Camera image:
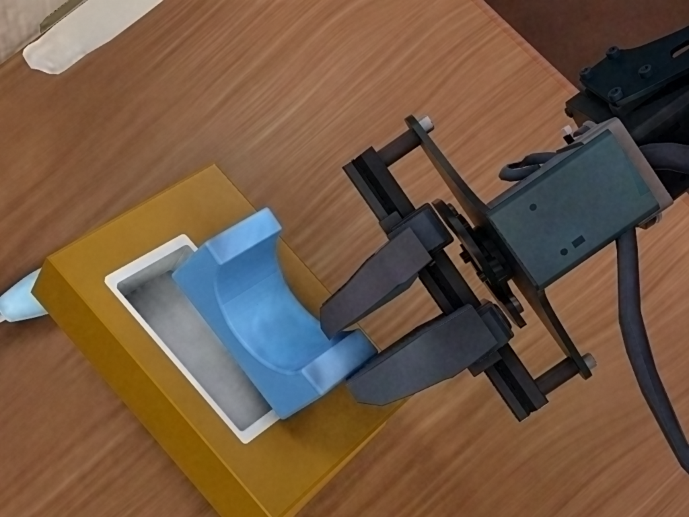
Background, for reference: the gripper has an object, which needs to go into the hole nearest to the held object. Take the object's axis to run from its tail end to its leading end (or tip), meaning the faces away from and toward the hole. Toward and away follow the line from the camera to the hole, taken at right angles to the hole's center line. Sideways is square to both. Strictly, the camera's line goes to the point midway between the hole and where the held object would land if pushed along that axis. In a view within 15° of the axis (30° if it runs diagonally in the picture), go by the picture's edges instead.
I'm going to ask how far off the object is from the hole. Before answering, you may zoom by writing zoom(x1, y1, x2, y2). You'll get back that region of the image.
zoom(20, 127, 410, 517)
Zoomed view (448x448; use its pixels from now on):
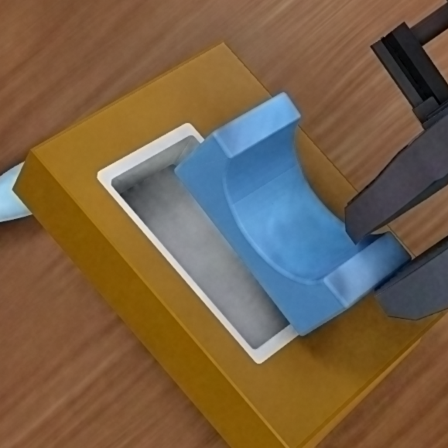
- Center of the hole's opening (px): (221, 238)
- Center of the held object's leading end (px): (270, 231)
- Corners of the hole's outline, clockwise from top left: (108, 181), (189, 131), (331, 292), (256, 353)
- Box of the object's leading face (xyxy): [171, 127, 364, 341]
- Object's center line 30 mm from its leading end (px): (315, 193)
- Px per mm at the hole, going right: 3.3
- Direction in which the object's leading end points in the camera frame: [-0.49, 0.41, 0.77]
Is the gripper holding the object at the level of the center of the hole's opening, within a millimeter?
No
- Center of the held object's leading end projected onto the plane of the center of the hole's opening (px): (255, 249)
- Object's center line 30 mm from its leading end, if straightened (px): (309, 183)
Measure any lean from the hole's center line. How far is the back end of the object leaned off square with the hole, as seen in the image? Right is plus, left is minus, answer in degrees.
6°
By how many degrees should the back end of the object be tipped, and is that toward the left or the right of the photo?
6°, toward the left.
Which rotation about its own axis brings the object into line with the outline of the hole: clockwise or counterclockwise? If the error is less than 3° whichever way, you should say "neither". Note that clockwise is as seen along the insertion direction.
neither
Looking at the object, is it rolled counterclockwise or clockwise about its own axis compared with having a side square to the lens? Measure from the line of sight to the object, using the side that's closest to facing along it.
Clockwise
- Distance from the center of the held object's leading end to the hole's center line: 11.2 mm
